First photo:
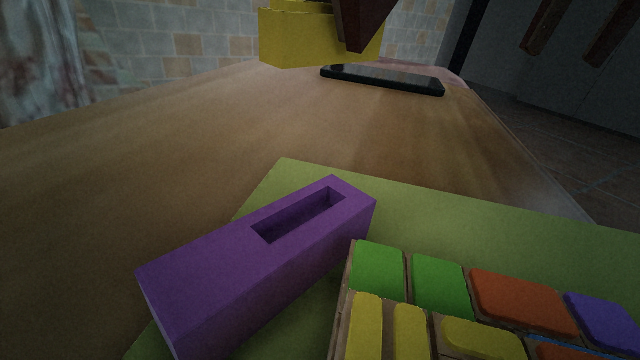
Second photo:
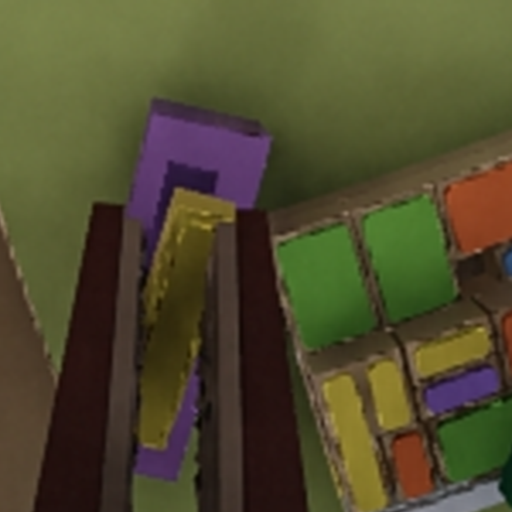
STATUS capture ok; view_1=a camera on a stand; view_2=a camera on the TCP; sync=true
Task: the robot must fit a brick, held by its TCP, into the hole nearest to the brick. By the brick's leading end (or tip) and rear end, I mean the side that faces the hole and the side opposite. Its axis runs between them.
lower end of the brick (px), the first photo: [325, 60]
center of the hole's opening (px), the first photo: [303, 210]
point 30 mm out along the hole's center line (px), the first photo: [311, 118]
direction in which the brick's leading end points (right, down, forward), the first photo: [-0.10, 0.82, 0.56]
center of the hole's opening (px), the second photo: [171, 256]
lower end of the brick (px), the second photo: [169, 307]
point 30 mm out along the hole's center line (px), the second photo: [174, 313]
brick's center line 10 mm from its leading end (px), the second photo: [170, 335]
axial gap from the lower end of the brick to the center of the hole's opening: 42.9 mm
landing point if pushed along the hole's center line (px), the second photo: [166, 227]
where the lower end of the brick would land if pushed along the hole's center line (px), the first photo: [309, 201]

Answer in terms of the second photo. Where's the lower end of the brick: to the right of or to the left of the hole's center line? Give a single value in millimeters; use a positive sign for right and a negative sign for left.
-0.6

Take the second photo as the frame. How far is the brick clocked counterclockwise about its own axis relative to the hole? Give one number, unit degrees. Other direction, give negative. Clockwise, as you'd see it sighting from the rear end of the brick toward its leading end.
-3

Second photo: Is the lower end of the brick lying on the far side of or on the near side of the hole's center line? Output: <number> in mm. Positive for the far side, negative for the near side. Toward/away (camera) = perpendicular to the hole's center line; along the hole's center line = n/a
-5.3

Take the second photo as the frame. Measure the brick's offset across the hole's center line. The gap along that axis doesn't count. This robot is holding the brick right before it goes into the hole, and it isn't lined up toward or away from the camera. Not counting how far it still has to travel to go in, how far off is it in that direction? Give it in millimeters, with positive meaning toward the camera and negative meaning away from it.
+5.3 mm

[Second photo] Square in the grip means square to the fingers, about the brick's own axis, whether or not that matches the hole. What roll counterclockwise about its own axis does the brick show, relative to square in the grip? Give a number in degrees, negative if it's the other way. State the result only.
-13

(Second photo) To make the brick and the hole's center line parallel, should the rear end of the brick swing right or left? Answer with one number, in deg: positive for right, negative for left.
0
